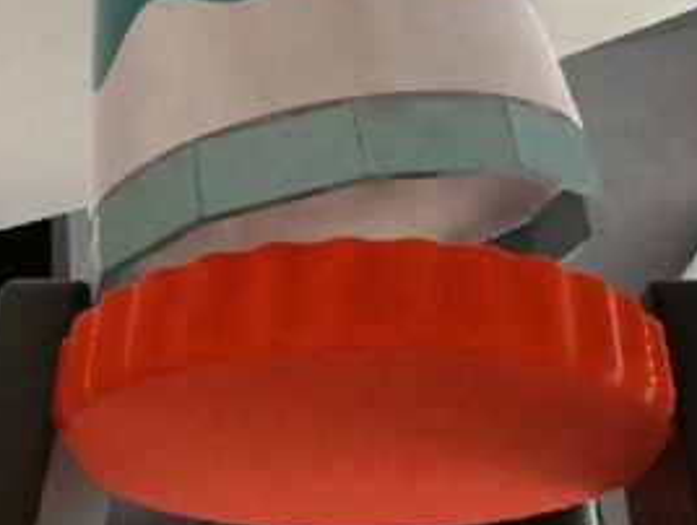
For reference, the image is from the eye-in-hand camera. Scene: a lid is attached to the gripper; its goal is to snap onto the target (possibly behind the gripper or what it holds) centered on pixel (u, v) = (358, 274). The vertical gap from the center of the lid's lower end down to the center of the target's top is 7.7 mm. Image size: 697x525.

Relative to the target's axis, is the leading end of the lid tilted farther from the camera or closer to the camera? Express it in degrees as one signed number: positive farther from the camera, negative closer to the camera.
10
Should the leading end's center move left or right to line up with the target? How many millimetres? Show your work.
Leading end at [367, 370], target at [358, 274]
Gap along the axis ≈ 7.7 mm
Pushed straight on, it lands at [352, 286]
Its miss has a component of 8.0 px left
Scale that way ≈ 11.18 px/mm
Offset = 8.0 / 11.18 = 0.7 mm
Final answer: Right, 0.7 mm
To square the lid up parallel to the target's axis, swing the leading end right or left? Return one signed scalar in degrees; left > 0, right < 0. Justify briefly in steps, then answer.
Leading end at [367, 370]
10 mm back along its center line: [367, 488]
If it were straight, that would be at [388, 489]
The difference has a component of 20.2 px left
At about 12.08 px/mm, that's 20.2 / 12.08 = 1.7 mm
Its back end leans asin(1.7 / 10) = 10° that way, so its leading end points right
Final answer: 10
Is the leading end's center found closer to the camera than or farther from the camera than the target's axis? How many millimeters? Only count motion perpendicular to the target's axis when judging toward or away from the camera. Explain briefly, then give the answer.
Leading end at [367, 370], target at [358, 274]
Gap along the axis ≈ 7.7 mm
Pushed straight on, it lands at [352, 286]
Its miss has a component of 10.9 px farther from the camera
Scale that way ≈ 3.13 px/mm
Offset = 10.9 / 3.13 = 3.5 mm
Final answer: Farther, 3.5 mm
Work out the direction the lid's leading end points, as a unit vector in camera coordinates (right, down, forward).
[-0.02, -0.81, 0.58]
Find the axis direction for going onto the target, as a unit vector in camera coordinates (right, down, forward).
[-0.19, -0.88, 0.43]
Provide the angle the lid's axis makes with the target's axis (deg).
14°
